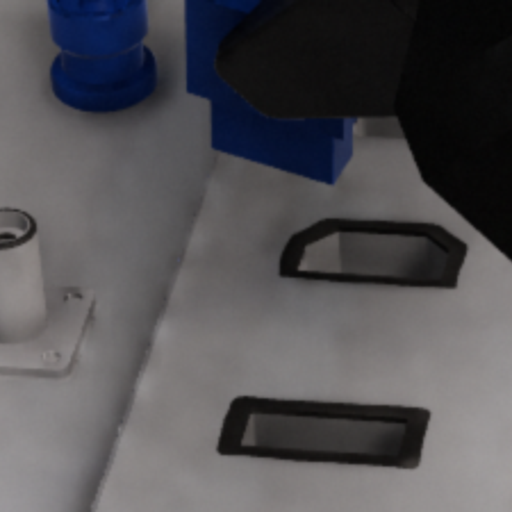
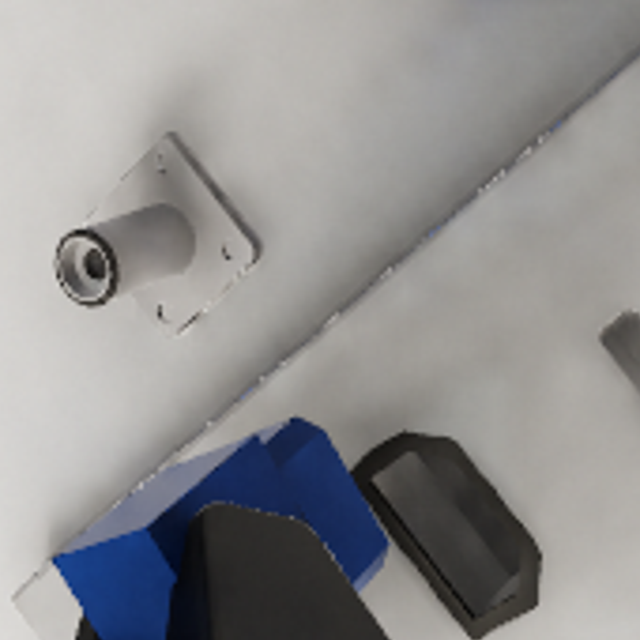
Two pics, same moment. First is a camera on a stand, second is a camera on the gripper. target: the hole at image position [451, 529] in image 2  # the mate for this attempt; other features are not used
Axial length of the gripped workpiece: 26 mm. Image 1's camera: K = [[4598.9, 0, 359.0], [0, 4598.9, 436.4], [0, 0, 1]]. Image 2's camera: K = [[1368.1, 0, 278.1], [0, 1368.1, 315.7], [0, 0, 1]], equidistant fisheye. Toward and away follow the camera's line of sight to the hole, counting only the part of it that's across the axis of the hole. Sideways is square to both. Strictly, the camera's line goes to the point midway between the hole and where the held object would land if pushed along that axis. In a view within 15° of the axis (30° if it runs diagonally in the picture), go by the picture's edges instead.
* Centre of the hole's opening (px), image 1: (373, 252)
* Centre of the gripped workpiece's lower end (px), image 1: (285, 146)
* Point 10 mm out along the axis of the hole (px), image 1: (369, 187)
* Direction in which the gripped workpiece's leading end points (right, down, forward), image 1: [-0.01, 0.69, 0.72]
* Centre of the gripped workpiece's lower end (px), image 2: (325, 497)
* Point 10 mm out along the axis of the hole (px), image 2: (410, 568)
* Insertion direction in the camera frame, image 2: [0.50, -0.25, 0.83]
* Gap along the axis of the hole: 15.0 mm
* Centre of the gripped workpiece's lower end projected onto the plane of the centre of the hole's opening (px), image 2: (393, 444)
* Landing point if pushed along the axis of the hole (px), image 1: (292, 244)

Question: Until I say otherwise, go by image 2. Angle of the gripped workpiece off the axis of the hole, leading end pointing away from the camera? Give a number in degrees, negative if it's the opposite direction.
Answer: -7.8

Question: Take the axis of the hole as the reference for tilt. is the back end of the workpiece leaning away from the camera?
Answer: yes
